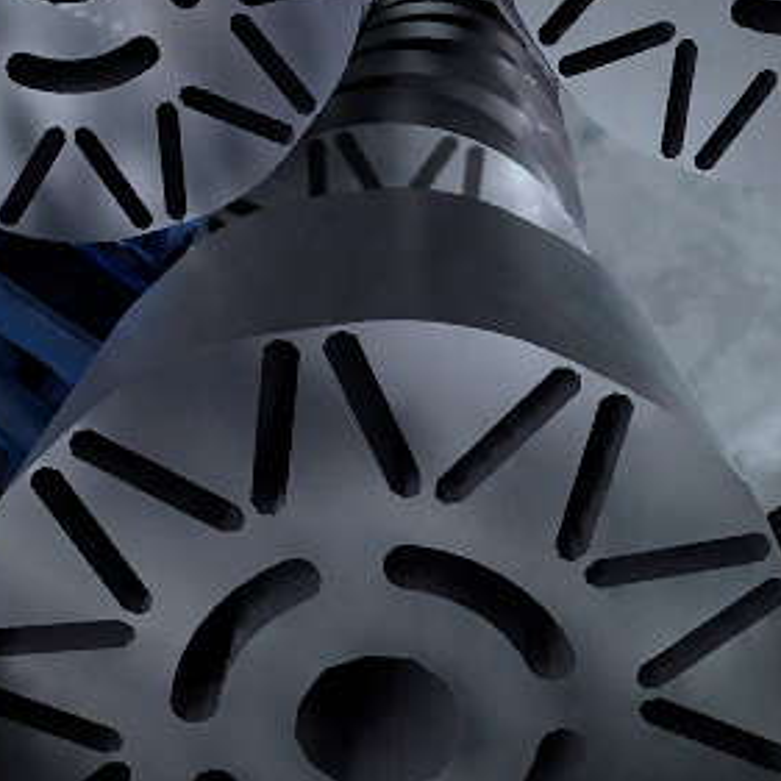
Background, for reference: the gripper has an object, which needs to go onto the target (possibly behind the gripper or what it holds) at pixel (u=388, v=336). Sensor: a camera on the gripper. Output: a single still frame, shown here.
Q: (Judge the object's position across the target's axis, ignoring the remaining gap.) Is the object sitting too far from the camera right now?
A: No

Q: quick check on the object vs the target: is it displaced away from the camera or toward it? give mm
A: toward the camera, 3.4 mm

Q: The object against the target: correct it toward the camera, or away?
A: away
